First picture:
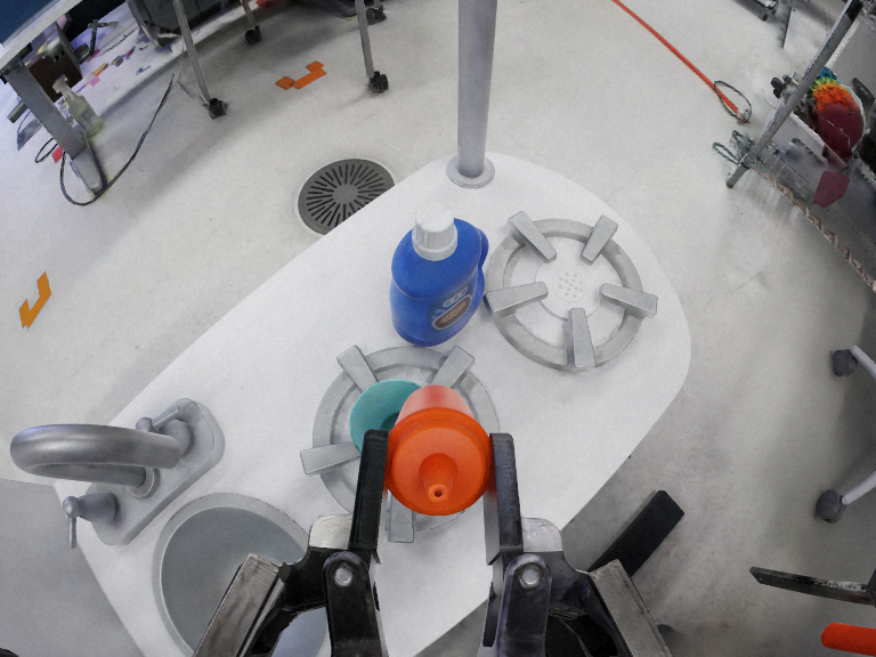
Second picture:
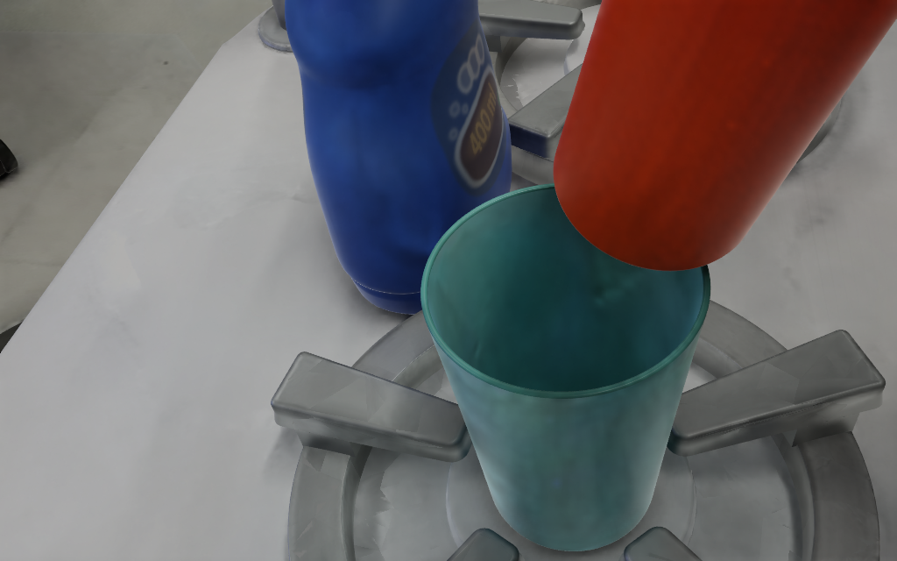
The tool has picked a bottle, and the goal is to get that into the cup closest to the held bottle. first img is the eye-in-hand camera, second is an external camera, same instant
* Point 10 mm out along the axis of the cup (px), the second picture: (559, 236)
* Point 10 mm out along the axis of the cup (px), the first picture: (392, 420)
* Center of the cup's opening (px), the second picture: (561, 278)

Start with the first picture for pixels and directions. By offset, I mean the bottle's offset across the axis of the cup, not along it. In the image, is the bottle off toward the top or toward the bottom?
Top

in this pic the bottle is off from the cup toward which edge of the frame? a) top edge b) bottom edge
a
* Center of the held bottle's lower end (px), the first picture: (435, 418)

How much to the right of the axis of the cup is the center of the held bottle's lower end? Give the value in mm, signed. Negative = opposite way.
+21.1

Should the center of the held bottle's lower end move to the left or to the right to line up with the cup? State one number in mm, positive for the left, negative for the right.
+21.1
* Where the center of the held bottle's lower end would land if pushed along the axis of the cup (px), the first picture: (435, 421)
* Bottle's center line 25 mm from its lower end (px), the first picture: (435, 428)
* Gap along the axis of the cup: 7.6 mm

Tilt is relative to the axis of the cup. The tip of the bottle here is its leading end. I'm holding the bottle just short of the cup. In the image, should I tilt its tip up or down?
Down

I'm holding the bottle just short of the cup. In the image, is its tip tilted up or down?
Up
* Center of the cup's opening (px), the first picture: (395, 423)
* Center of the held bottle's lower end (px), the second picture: (652, 184)

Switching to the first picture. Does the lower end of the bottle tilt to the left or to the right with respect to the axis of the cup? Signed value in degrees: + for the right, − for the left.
-2

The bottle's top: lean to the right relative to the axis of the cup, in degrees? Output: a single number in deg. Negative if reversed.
+2
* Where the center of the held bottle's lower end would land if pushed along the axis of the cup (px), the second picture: (650, 216)
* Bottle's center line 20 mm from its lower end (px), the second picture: (689, 109)
